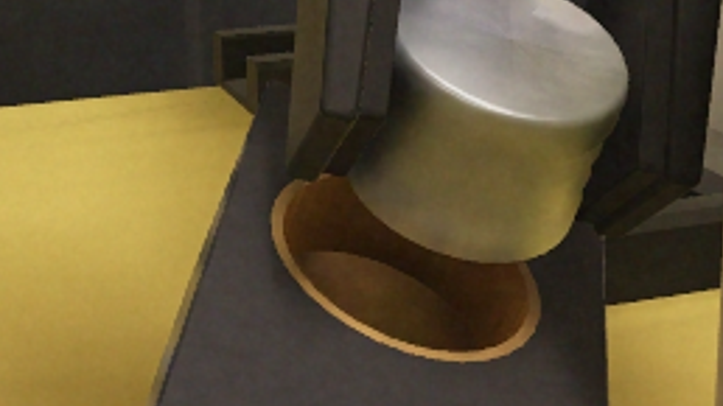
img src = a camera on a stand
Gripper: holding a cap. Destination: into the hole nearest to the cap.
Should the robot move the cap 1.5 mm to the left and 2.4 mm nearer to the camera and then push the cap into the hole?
No. Tilt the cap's back end 4° to the right and 7° further from the camera, pivoting on its leading end. Then make that move, and guide it straight in.
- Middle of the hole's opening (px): (407, 258)
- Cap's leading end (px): (456, 185)
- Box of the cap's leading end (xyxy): [341, 110, 570, 269]
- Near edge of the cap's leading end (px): (424, 255)
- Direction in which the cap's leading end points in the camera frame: [-0.22, 0.78, 0.58]
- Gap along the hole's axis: 11.1 mm
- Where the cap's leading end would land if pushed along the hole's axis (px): (422, 254)
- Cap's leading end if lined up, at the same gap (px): (440, 189)
